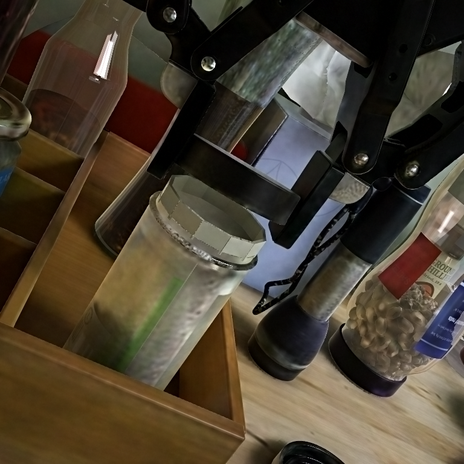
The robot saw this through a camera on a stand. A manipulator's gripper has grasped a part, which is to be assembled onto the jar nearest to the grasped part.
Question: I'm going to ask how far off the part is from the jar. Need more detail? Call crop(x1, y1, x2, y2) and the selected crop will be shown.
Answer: crop(110, 80, 300, 270)
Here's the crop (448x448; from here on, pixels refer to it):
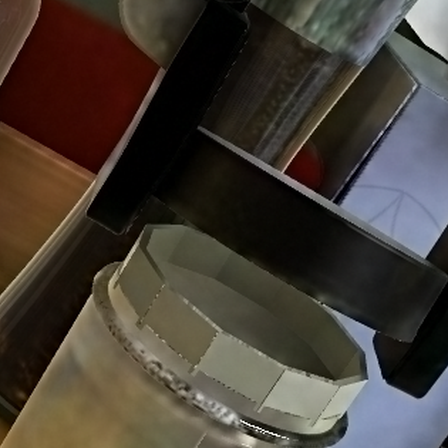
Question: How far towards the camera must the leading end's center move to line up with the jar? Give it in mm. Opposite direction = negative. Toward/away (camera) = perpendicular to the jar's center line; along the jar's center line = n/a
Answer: 1
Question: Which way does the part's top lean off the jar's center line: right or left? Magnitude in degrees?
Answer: left, 3°
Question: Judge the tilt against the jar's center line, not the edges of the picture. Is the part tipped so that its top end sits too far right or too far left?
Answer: left
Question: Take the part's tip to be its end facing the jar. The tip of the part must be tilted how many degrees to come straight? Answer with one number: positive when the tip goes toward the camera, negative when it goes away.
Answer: -11°
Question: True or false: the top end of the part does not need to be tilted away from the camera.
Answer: True
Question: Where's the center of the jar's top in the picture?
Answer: [256, 300]
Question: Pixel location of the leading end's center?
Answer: [278, 262]
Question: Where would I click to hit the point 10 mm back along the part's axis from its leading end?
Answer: [309, 208]
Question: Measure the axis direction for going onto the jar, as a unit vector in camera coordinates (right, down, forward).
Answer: [-0.53, 0.78, 0.33]
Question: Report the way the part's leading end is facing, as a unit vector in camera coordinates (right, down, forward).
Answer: [-0.50, 0.85, 0.14]
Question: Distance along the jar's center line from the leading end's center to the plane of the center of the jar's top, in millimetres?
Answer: 7 mm
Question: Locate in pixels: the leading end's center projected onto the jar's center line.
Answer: [280, 264]
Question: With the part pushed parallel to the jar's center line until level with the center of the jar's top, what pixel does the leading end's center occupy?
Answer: [255, 298]
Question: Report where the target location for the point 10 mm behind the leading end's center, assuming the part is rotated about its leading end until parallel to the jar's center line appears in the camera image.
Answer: [311, 211]
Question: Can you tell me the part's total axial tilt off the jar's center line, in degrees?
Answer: 12°
